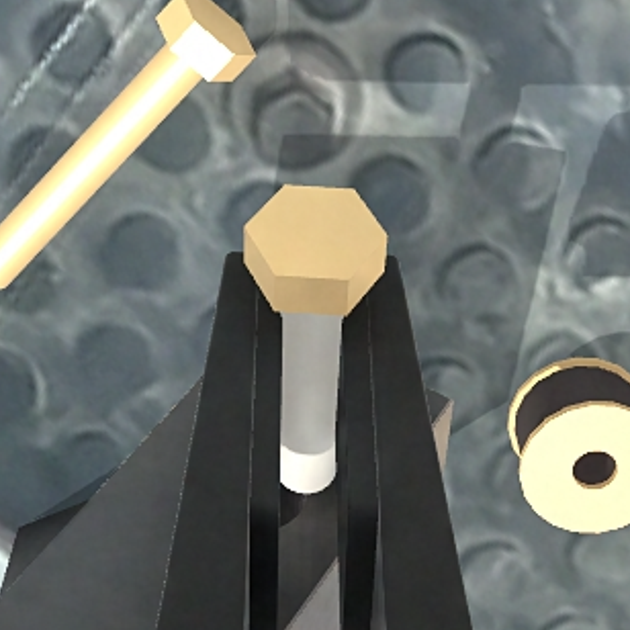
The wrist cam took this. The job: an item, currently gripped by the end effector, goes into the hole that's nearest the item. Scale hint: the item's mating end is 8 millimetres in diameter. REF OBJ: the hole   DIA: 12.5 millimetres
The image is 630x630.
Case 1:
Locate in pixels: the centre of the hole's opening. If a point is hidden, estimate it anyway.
(259, 491)
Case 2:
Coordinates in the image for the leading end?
(305, 468)
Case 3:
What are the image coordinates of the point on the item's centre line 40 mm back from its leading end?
(314, 266)
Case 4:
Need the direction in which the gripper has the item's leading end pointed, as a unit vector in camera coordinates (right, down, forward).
[-0.03, 0.73, 0.68]
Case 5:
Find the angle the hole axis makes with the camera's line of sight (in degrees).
38 degrees
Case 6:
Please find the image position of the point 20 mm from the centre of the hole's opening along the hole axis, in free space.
(261, 389)
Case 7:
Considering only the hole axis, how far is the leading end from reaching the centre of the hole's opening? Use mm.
2 mm
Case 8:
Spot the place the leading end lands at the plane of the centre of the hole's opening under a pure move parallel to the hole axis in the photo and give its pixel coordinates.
(305, 478)
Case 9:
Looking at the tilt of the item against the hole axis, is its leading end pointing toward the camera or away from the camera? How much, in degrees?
Away, 5 degrees
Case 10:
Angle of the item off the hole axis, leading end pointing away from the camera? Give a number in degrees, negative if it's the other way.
5
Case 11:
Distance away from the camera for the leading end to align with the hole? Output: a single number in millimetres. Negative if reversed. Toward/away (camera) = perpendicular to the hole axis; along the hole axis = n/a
-2
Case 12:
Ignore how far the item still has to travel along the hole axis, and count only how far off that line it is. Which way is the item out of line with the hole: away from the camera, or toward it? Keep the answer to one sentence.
It is out of line away from the camera.
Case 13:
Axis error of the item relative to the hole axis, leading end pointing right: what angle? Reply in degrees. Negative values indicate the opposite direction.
0
